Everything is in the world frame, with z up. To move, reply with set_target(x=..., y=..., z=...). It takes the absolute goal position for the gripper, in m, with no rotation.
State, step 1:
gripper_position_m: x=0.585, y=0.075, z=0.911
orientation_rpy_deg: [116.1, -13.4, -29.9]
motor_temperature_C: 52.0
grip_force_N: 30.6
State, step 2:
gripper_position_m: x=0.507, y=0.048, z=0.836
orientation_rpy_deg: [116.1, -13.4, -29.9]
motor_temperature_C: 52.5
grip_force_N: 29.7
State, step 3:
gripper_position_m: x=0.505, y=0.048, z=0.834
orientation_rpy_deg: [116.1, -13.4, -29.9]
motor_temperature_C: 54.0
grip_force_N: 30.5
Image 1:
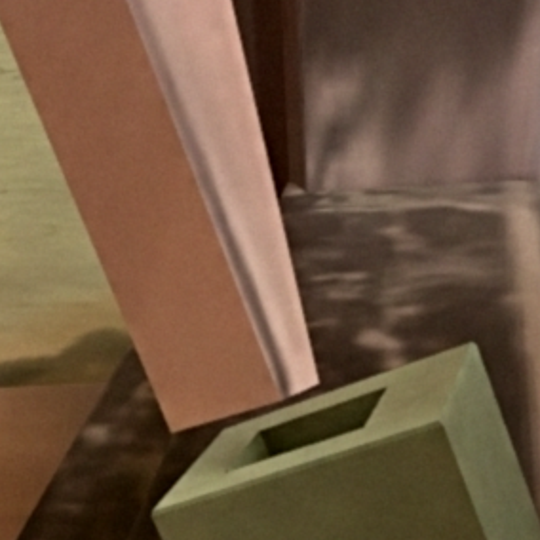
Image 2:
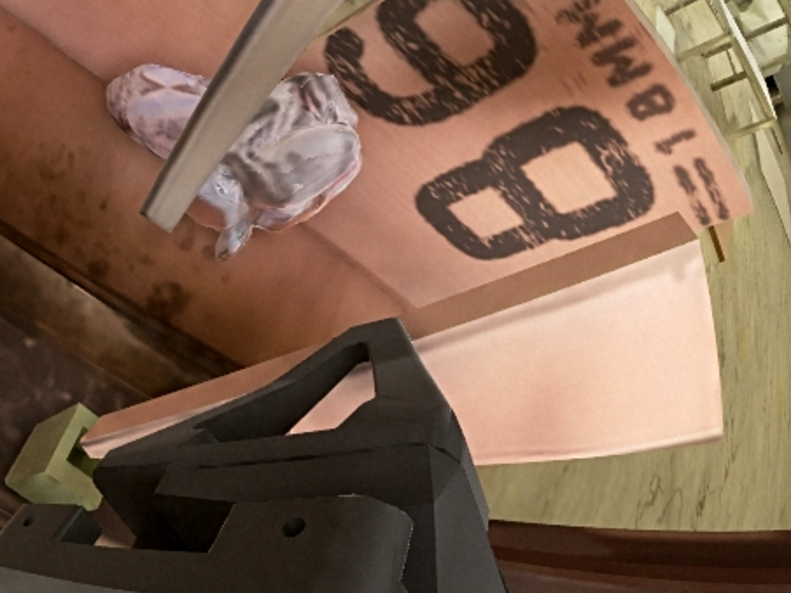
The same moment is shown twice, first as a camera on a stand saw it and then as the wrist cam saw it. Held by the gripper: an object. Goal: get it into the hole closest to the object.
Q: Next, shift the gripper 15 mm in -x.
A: set_target(x=0.490, y=0.048, z=0.834)
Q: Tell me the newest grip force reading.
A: 30.5 N
